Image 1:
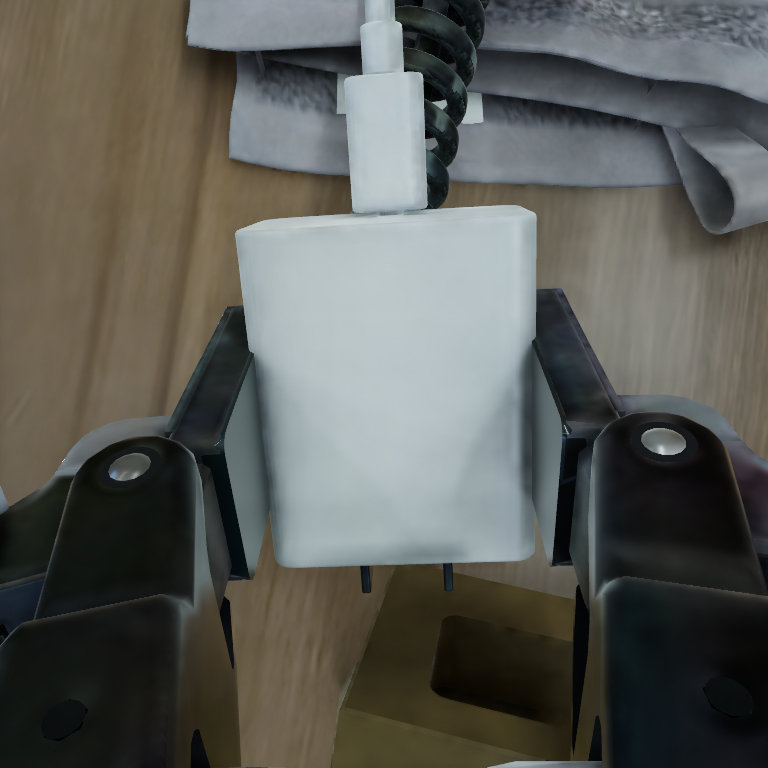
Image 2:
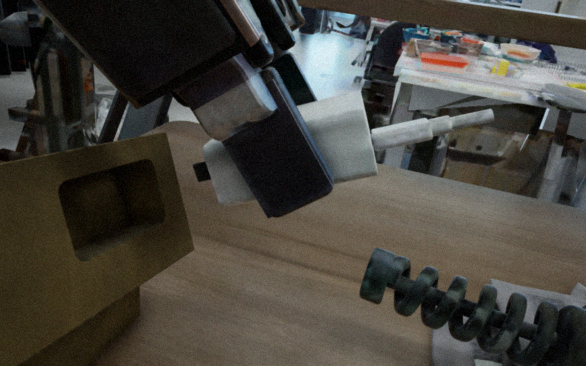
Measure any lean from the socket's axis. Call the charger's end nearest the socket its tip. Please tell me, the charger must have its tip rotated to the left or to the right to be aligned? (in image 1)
To the left.
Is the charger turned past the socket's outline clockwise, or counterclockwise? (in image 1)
counterclockwise
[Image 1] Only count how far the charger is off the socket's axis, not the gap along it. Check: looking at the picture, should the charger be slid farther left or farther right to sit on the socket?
Farther right
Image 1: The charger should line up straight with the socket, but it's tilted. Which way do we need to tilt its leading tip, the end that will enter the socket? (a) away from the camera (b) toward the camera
b
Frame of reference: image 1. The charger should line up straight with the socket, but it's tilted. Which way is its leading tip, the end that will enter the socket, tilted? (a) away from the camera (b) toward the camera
a
